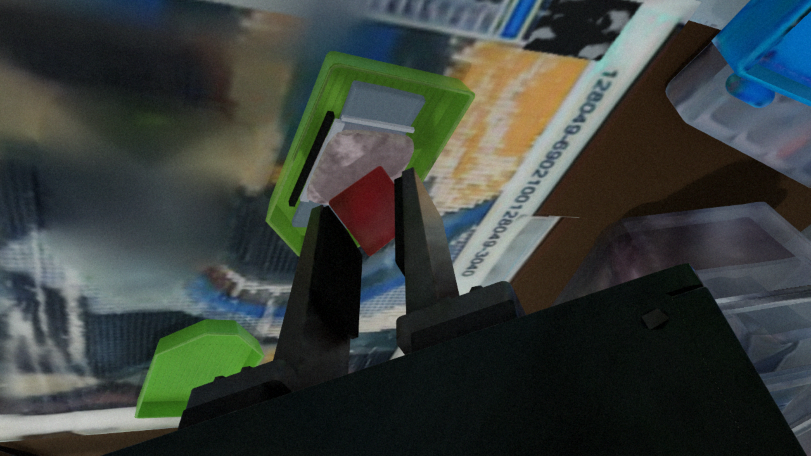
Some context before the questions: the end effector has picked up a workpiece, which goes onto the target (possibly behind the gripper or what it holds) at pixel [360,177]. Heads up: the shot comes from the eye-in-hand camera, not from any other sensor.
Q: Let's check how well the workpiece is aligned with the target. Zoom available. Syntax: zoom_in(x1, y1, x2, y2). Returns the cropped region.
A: zoom_in(230, 90, 450, 310)
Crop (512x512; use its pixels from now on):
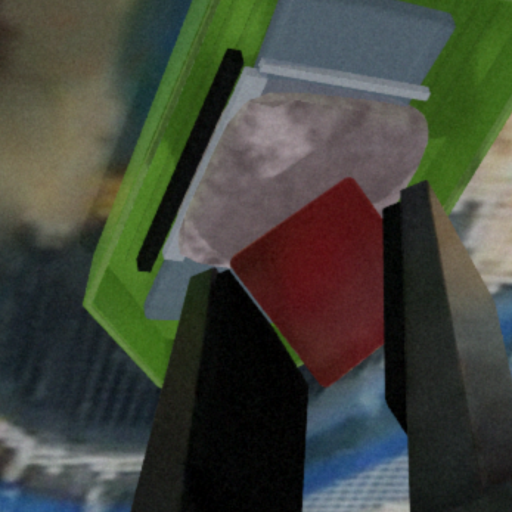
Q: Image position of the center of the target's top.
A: (304,204)
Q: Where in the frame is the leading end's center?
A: (338,282)
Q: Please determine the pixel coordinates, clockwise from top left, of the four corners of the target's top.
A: (251,110), (436,140), (349,284), (178,265)
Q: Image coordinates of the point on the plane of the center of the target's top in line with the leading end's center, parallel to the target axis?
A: (322,218)
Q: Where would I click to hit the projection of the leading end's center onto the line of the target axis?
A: (319,268)
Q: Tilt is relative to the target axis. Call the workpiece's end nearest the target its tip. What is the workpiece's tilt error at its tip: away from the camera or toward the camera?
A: The tip is off by 33° away from the camera.
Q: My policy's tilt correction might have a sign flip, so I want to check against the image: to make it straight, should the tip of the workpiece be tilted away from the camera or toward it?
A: The tip should be tilted toward the camera.
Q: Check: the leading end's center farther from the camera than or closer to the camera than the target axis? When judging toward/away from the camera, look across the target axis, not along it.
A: Farther
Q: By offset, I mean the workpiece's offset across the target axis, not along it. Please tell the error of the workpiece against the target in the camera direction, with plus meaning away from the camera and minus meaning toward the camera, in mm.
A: +4.0 mm
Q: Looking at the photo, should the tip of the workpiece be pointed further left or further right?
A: It should be pointed further left.
